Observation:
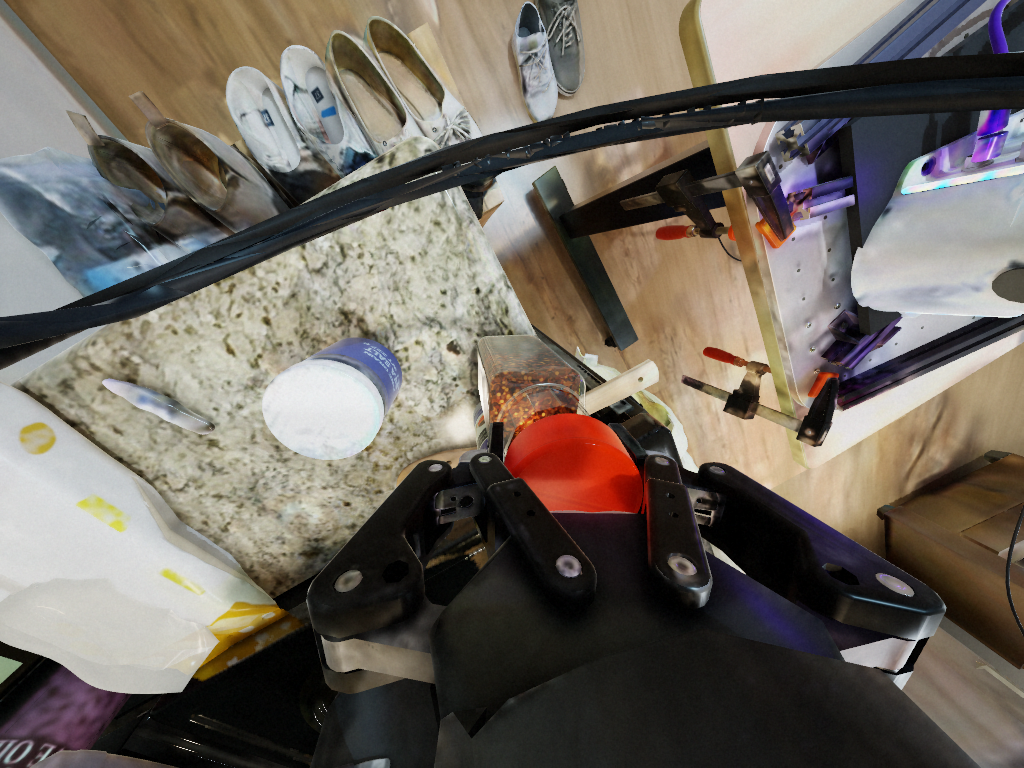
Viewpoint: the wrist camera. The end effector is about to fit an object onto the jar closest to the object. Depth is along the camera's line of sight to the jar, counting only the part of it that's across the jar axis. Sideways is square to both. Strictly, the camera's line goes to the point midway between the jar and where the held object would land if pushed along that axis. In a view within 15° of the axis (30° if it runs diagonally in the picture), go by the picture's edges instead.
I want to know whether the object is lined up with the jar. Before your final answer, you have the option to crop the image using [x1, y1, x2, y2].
[490, 350, 670, 530]
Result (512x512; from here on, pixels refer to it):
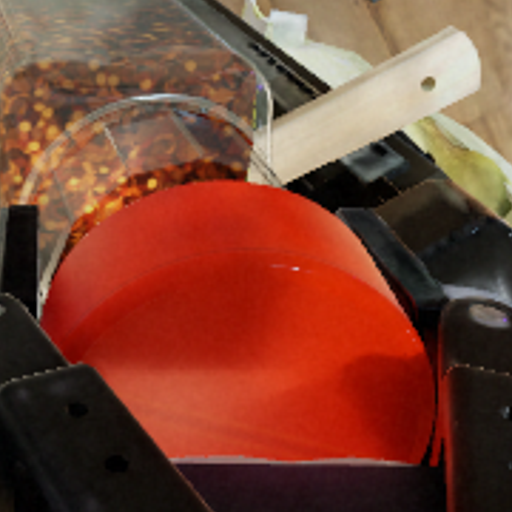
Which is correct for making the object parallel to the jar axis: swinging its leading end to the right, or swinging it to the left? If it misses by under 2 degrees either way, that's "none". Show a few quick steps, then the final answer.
Leading end at (211, 334)
20 mm back along its center line: (234, 422)
If it were straight, that would be at (258, 421)
The difference has a component of 21.3 px to the left
At about 7.04 px/mm, that's 21.3 / 7.04 = 3.0 mm
Its rear end leans asin(3.0 / 20) = 9° that way, so its leading end points to the right
Answer: Left
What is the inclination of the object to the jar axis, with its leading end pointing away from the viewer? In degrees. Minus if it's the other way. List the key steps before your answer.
If it were straight, the object would be seen about 42° from end-on
It's seen about 38° from end-on
Its rear end leans 42 - 38 = 4° toward the viewer, so its leading end points away from the viewer
Answer: 4
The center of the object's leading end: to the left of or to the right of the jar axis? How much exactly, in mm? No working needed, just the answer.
Right, 0.1 mm
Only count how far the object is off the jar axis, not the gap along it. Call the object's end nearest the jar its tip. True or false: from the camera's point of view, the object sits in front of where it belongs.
False
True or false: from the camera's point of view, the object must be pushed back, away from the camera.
False
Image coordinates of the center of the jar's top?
(182, 281)
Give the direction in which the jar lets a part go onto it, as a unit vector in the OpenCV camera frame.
[-0.17, -0.36, 0.92]
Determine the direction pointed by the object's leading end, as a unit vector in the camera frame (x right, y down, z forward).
[0.00, -0.36, 0.93]
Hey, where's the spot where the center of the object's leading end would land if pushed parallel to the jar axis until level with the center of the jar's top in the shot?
(187, 291)
